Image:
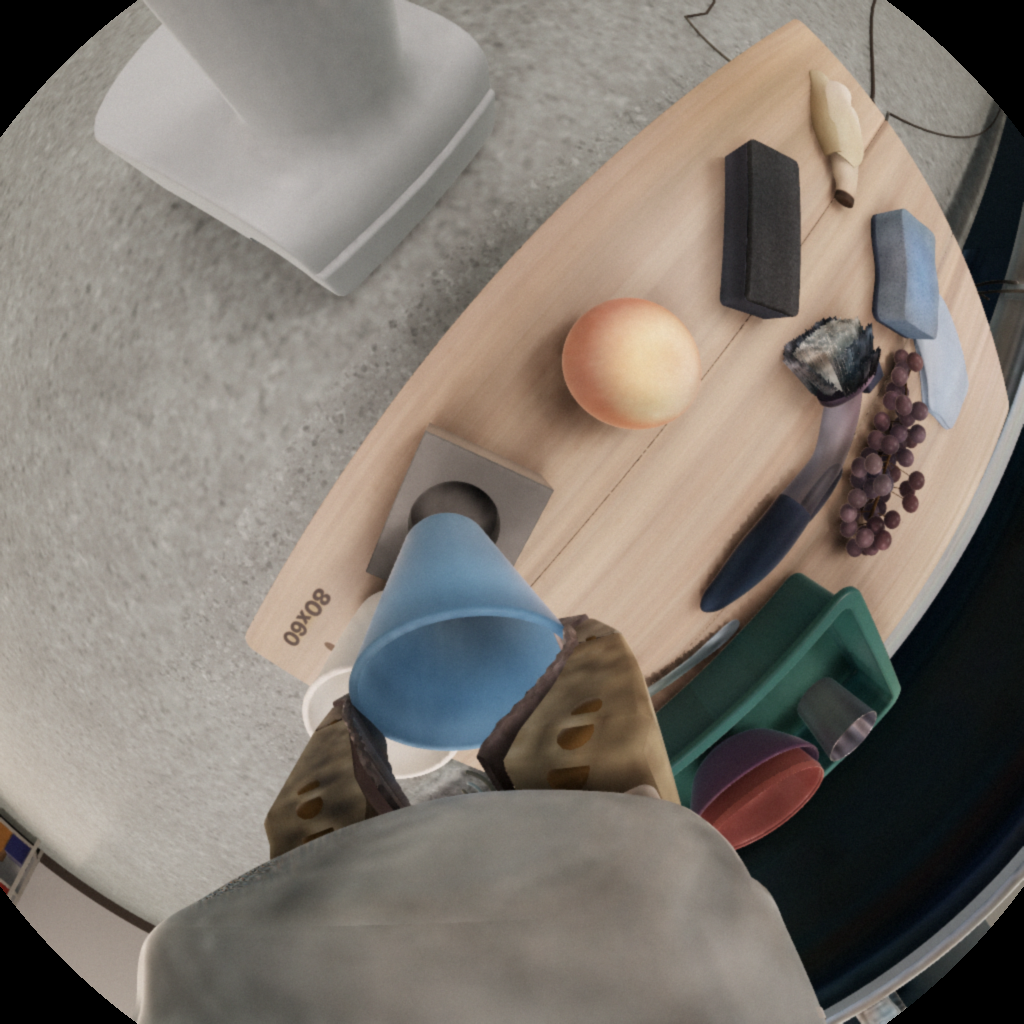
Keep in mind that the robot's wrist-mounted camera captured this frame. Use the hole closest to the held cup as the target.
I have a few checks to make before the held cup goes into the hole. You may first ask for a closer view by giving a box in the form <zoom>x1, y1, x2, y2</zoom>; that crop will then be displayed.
<zoom>300, 420, 610, 730</zoom>
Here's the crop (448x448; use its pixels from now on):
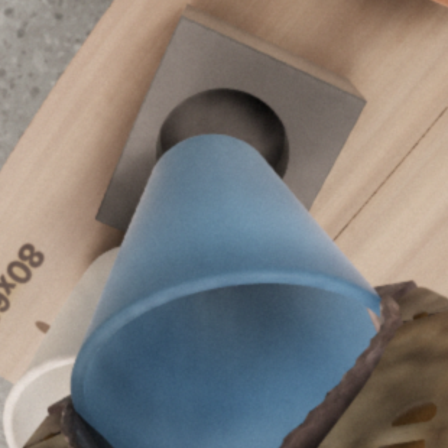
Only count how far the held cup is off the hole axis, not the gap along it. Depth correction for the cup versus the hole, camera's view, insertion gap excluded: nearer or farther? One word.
nearer
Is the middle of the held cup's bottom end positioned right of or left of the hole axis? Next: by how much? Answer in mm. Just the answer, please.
4.5 mm left
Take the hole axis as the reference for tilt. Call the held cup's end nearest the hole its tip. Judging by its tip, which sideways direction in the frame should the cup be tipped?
Right
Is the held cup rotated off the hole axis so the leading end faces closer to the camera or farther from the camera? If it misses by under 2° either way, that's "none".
closer
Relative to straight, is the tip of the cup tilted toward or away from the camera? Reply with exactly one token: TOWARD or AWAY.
TOWARD
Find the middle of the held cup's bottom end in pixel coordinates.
(209, 182)
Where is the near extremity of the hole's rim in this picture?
(224, 88)
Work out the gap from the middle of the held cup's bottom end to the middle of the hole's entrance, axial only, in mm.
18.5
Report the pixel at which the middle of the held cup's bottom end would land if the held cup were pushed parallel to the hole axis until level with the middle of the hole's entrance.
(210, 164)
